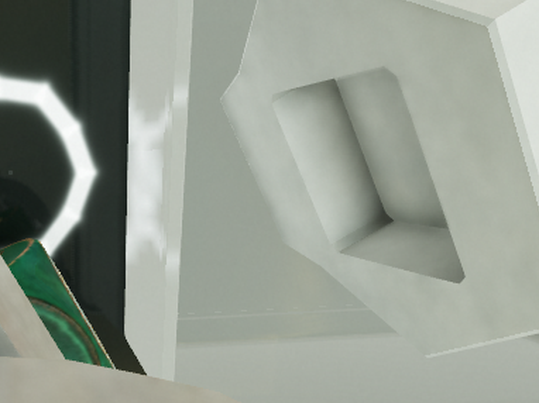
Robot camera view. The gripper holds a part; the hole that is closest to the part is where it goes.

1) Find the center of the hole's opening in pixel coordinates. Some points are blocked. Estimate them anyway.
(356, 179)
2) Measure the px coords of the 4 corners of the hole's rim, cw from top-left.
(267, 94), (392, 63), (469, 287), (333, 251)
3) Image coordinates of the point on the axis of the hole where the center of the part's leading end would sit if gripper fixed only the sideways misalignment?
(93, 331)
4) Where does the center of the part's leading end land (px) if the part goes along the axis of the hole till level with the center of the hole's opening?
(332, 163)
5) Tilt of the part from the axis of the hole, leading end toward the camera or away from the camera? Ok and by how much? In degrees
toward, 0.4°
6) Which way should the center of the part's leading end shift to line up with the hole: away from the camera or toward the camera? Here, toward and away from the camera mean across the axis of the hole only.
toward
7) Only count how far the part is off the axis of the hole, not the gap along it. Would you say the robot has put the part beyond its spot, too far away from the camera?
Yes
